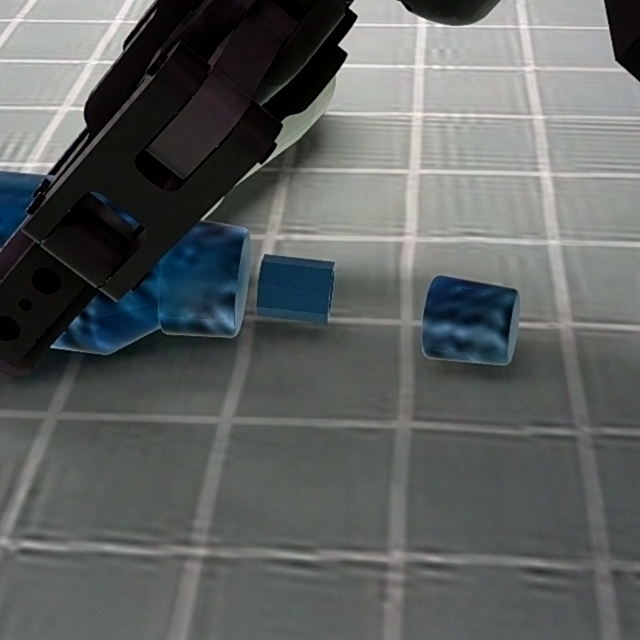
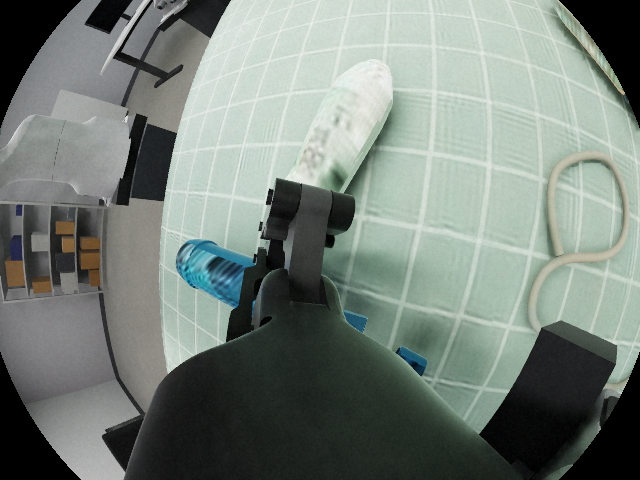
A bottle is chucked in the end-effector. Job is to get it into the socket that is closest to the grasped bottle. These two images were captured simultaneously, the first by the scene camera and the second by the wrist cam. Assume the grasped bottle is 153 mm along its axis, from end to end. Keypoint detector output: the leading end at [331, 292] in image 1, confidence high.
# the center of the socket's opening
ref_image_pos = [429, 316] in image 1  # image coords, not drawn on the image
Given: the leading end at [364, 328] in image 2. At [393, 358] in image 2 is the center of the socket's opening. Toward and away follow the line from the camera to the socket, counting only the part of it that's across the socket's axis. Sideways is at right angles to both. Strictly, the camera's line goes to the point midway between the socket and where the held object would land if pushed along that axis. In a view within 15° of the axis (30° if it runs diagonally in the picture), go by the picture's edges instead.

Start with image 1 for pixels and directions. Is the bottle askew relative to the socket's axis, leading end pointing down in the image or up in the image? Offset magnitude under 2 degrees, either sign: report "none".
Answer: none
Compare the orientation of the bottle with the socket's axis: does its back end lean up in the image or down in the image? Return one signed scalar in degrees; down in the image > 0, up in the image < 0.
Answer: 1.1
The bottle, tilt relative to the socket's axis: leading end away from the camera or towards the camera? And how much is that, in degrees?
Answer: away, 10.2 degrees
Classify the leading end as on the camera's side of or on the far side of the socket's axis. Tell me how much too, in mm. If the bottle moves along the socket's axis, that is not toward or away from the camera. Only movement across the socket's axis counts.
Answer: far side, 8.6 mm
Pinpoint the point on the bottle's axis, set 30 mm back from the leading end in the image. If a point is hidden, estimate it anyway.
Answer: [205, 278]
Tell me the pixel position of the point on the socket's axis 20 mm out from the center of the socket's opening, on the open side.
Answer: [344, 304]
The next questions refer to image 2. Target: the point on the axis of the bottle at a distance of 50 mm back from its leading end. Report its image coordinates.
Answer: [291, 302]
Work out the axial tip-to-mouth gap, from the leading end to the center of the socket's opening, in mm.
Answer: 25.4 mm
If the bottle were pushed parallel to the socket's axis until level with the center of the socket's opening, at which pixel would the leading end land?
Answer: [400, 346]
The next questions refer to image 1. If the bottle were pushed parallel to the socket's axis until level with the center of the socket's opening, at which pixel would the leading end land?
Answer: [437, 306]
